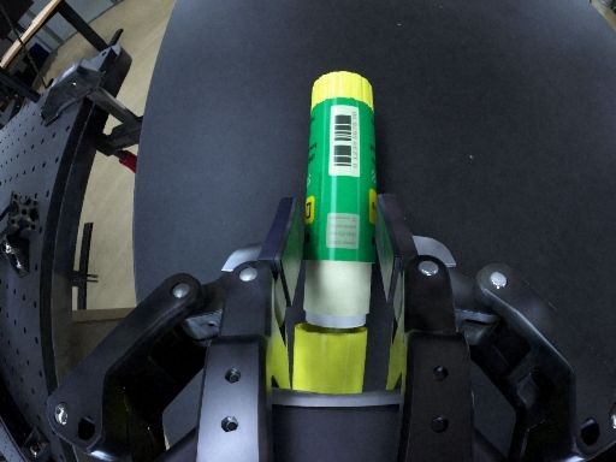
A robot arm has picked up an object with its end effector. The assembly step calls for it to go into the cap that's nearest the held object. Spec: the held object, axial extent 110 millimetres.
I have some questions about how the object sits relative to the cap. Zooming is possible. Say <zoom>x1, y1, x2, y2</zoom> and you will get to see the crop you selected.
<zoom>200, 90, 460, 350</zoom>
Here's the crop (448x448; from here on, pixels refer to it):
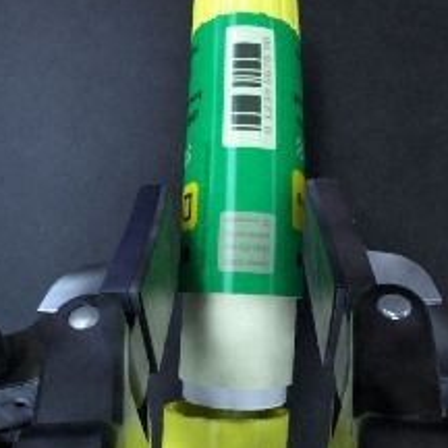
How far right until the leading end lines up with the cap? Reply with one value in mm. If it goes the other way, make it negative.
-2
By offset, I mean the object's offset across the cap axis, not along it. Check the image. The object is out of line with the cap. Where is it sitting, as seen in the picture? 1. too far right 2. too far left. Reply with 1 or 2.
1
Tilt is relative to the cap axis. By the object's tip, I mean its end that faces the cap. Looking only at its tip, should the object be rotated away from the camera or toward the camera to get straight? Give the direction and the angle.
Toward the camera, 3°
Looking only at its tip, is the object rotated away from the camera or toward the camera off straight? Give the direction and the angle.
Away from the camera, 3°
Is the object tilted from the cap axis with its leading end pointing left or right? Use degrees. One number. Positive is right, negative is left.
-1
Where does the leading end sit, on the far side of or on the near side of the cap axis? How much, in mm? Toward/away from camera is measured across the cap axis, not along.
Hard to tell from this view: probably between 11 mm to the near side and 3 mm to the far side. A closer look or another angle would help.
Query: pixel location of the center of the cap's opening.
x=226, y=409
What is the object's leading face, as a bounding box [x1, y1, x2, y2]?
[182, 390, 285, 411]
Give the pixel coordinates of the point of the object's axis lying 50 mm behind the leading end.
x=243, y=194
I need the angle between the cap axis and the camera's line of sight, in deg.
80 degrees
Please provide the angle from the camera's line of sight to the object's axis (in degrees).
79 degrees
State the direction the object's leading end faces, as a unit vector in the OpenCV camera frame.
[-0.05, 0.99, -0.14]
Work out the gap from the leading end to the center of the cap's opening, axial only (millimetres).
3 mm
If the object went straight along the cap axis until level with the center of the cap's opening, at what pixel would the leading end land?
x=233, y=411
